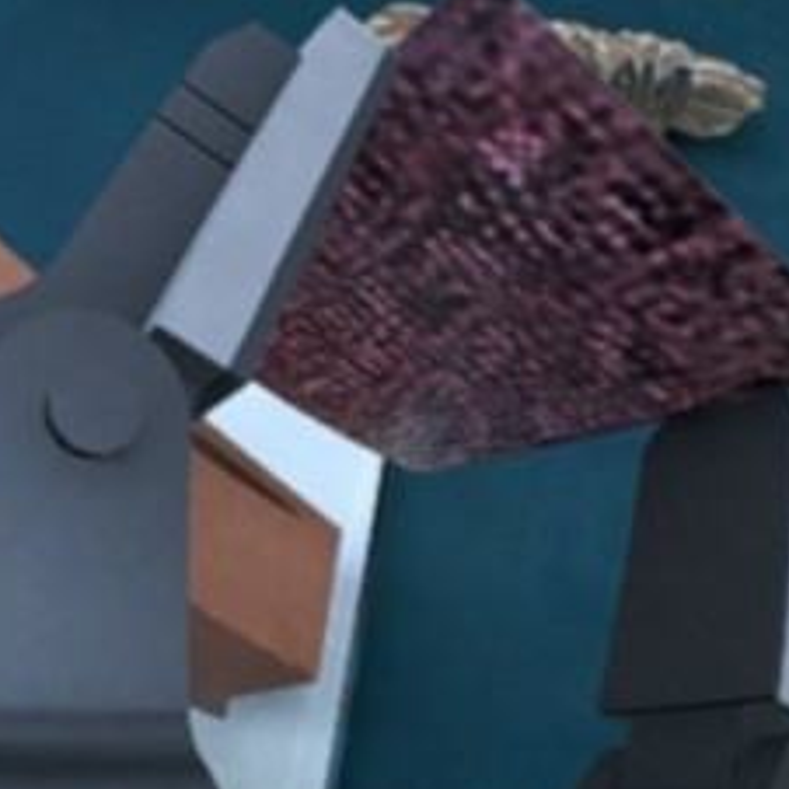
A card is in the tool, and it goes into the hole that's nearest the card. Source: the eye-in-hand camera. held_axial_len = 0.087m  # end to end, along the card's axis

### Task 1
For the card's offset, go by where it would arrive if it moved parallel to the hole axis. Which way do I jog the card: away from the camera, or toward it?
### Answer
toward
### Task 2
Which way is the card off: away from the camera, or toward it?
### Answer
away
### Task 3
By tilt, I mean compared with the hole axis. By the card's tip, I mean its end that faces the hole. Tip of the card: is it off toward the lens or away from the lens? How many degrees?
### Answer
Away from the lens, 26°
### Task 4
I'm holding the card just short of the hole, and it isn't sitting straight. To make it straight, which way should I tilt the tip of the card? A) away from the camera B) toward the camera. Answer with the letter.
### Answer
B
